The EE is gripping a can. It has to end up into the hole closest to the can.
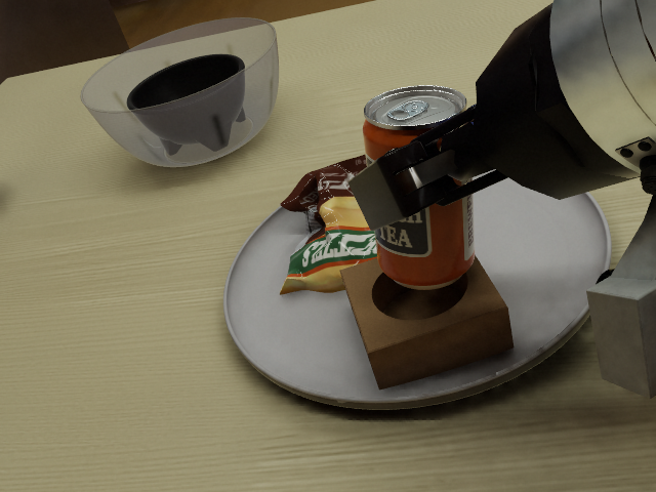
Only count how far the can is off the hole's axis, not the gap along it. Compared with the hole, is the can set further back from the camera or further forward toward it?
Further back

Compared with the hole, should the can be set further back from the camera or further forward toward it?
Further forward

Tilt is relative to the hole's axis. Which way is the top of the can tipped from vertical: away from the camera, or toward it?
away

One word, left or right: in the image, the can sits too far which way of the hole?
right

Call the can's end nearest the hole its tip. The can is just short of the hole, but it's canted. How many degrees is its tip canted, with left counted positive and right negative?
+7°
